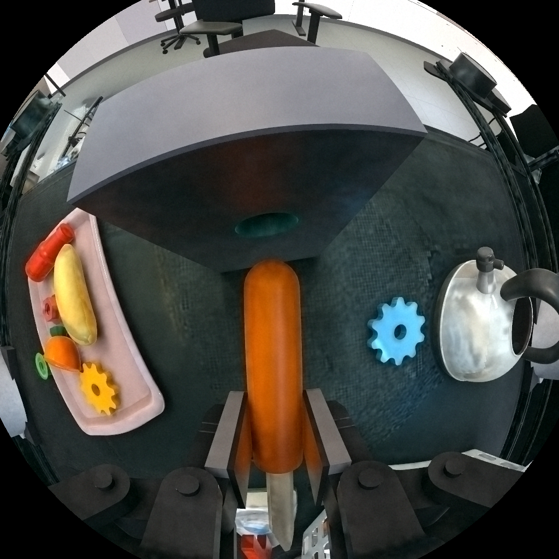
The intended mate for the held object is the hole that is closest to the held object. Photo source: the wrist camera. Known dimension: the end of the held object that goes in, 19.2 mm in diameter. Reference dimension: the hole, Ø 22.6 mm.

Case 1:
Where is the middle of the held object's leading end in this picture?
(271, 259)
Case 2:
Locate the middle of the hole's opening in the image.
(266, 226)
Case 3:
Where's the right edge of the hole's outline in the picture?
(298, 221)
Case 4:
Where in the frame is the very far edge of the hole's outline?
(268, 235)
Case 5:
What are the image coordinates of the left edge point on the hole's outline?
(235, 231)
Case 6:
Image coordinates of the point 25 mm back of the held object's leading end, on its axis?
(272, 333)
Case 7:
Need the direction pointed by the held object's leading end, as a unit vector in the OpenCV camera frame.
[-0.03, -0.99, 0.15]
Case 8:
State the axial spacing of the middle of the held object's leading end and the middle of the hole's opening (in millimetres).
12
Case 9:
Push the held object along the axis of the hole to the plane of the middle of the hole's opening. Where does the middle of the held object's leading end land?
(265, 227)
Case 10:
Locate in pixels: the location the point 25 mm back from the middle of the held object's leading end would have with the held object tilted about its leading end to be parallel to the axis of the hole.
(283, 331)
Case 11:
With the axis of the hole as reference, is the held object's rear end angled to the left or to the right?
left
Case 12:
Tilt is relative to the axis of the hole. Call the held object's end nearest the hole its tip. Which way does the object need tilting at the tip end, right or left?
Left
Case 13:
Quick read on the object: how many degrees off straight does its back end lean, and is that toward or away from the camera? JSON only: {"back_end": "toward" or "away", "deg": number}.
{"back_end": "toward", "deg": 3.8}
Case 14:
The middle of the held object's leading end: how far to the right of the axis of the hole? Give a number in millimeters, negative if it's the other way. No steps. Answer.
0
